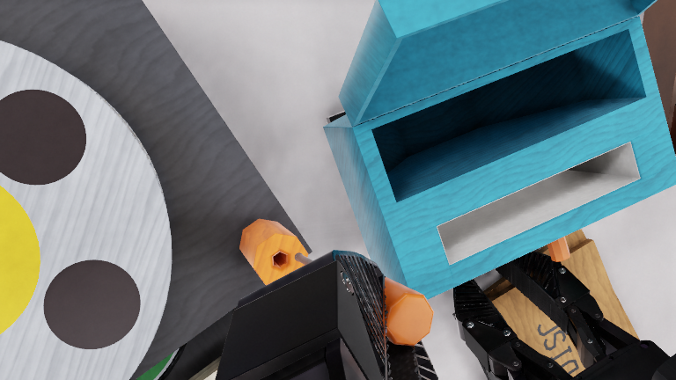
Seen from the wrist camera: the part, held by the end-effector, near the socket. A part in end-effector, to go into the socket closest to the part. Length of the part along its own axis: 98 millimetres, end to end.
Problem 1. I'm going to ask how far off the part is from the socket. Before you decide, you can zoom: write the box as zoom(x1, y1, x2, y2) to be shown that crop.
zoom(240, 200, 340, 300)
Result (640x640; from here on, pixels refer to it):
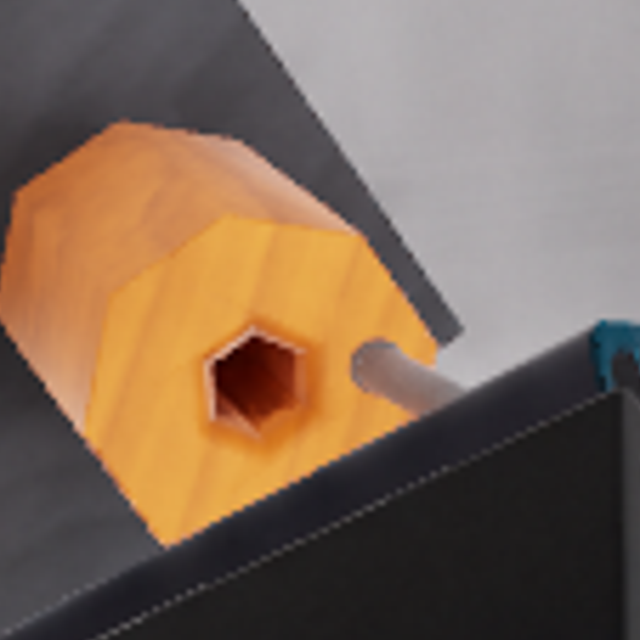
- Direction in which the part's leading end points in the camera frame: [-0.36, -0.08, 0.93]
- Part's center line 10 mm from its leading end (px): [419, 390]
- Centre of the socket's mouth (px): [263, 389]
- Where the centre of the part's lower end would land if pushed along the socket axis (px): [328, 326]
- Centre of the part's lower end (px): [368, 361]
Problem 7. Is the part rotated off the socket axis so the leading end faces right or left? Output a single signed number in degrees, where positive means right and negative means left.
-5.5
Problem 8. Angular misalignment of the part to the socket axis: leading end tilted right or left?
Left
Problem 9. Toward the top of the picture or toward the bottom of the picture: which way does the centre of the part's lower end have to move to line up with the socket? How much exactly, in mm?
Down, 3.9 mm
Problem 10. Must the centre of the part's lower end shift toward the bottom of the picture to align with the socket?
Yes
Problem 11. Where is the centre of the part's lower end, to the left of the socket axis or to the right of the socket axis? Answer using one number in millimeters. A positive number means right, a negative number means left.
4.4
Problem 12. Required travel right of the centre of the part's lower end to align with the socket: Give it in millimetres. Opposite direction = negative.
-4.4
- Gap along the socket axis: 12.1 mm
